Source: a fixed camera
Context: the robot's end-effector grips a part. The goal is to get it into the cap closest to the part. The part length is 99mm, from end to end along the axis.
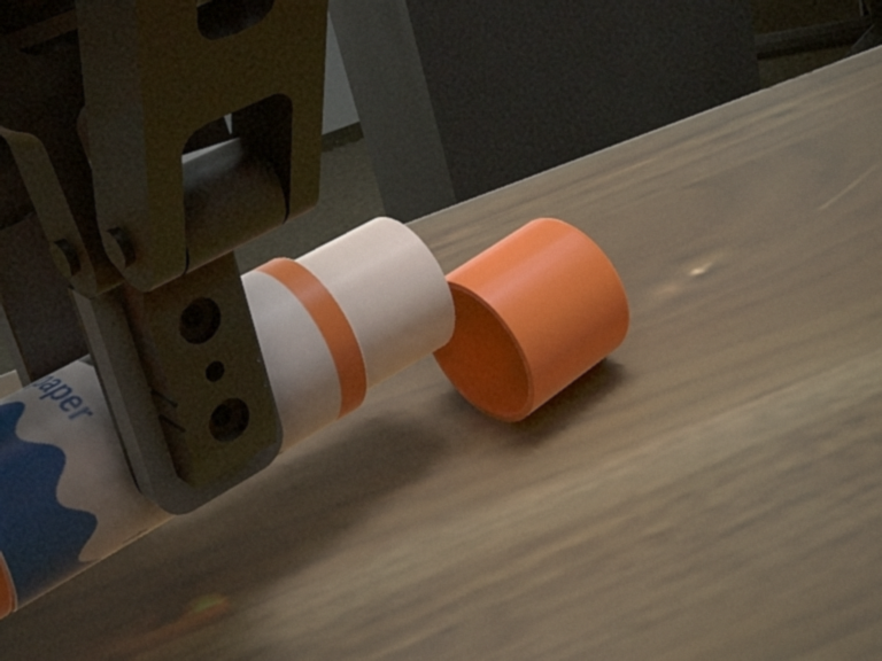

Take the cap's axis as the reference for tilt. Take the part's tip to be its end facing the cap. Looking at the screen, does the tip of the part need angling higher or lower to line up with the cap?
Higher
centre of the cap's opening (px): (475, 352)
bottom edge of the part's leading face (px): (444, 345)
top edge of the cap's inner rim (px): (434, 291)
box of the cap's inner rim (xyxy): [425, 287, 528, 415]
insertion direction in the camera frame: [0.73, -0.49, 0.48]
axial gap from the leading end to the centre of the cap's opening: 3.4 mm
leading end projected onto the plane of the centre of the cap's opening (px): (422, 273)
